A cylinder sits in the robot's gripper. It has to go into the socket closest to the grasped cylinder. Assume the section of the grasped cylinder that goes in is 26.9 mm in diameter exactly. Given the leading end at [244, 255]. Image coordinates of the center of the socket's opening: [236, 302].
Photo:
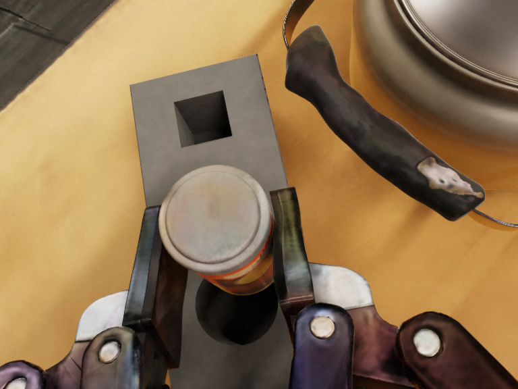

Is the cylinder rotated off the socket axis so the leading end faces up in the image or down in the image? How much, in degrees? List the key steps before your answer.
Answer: Leading end at [244, 255]
50 mm back along its center line: [212, 215]
If it were straight, that would be at [214, 218]
The difference has a component of 2.8 px up in the image
At about 4.1 px/mm, that's 2.8 / 4.1 = 0.7 mm
Its back end leans asin(0.7 / 50) = 1° that way, so its leading end points down in the image
Final answer: down, 1°
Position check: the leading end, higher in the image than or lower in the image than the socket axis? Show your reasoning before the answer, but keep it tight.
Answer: Leading end at [244, 255], socket at [236, 302]
Gap along the axis ≈ 2.5 mm
Pushed straight in, it lands at [245, 256]
Its miss has a component of 45.6 px up in the image
Scale that way ≈ 3.01 px/mm
Offset = 45.6 / 3.01 = 15.1 mm
Final answer: higher
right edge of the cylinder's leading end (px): [284, 254]
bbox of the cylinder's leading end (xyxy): [205, 216, 284, 295]
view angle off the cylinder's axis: 14°
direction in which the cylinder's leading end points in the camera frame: [0.12, 0.31, 0.94]
